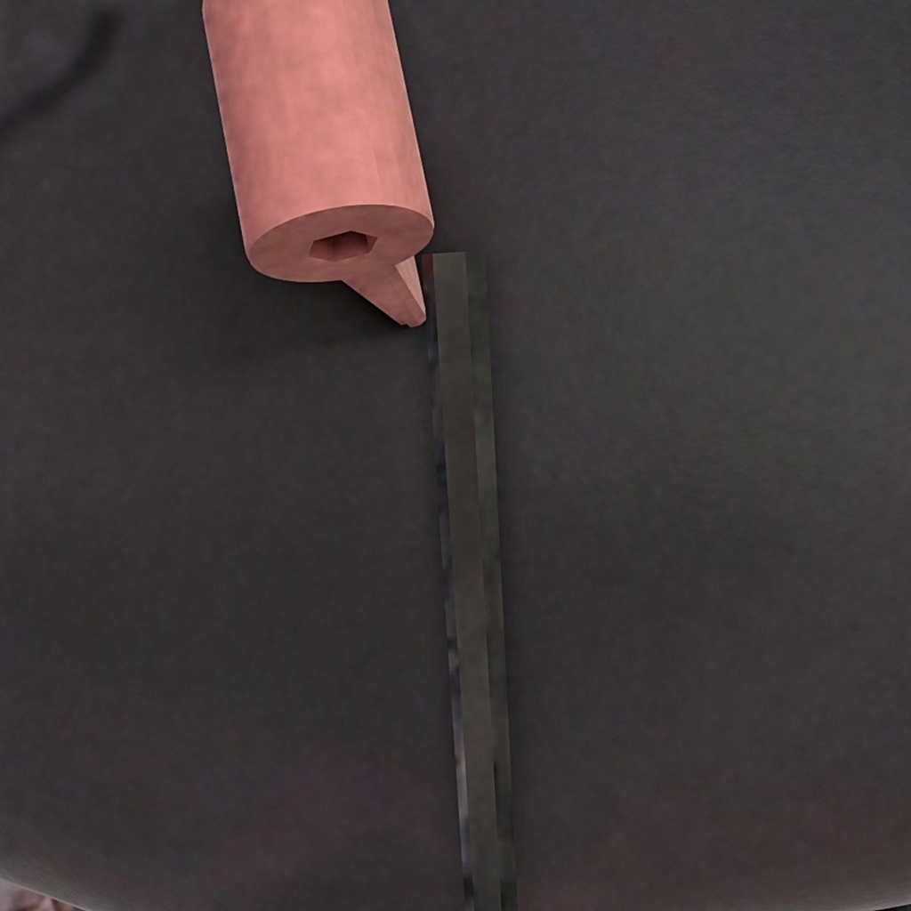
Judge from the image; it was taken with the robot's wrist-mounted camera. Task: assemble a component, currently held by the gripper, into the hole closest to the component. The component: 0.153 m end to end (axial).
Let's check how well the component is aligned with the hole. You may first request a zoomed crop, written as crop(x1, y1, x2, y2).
crop(200, 50, 690, 540)
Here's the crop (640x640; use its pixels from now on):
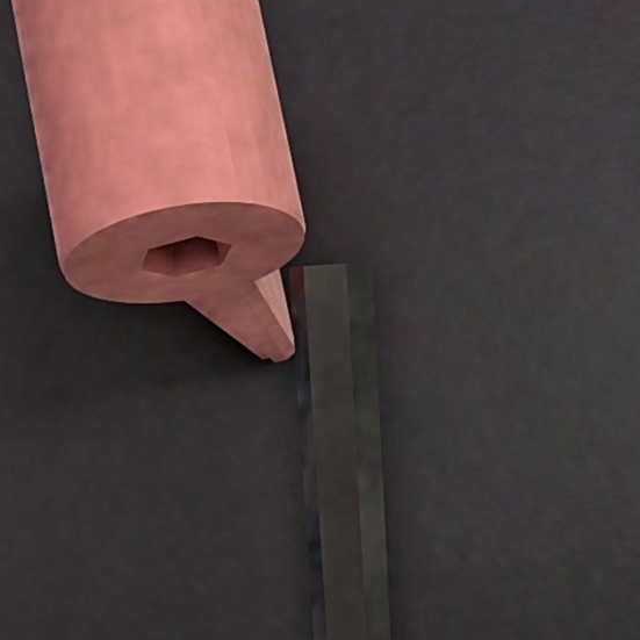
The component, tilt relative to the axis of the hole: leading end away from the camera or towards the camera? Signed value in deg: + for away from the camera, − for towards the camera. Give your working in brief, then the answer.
If it were straight, the component would be seen about 70° from end-on
It's seen about 89° from end-on
Its rear end leans 89 - 70 = 19° away from the camera, so its leading end points towards the camera
=> -19
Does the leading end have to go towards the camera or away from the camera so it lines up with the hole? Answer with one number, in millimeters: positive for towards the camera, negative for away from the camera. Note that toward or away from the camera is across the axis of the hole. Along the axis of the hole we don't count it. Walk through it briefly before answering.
Leading end at [330, 264], hole at [186, 257]
Gap along the axis ≈ 3.2 mm
Pushed straight in, it lands at [320, 218]
Its miss has a component of 11.9 px towards the camera
Scale that way ≈ 5.83 px/mm
Offset = 11.9 / 5.83 = 2.0 mm
=> -2.0
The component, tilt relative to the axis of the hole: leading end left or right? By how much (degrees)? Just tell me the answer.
right, 8°
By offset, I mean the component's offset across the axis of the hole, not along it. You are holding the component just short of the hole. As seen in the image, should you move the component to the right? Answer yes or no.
No
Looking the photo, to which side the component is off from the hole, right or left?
Right
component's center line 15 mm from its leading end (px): [342, 487]
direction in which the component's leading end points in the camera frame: [-0.06, -0.97, -0.23]
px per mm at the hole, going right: 14.7
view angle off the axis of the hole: 68°
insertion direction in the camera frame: [-0.20, -0.97, 0.11]
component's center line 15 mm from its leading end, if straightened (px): [376, 484]
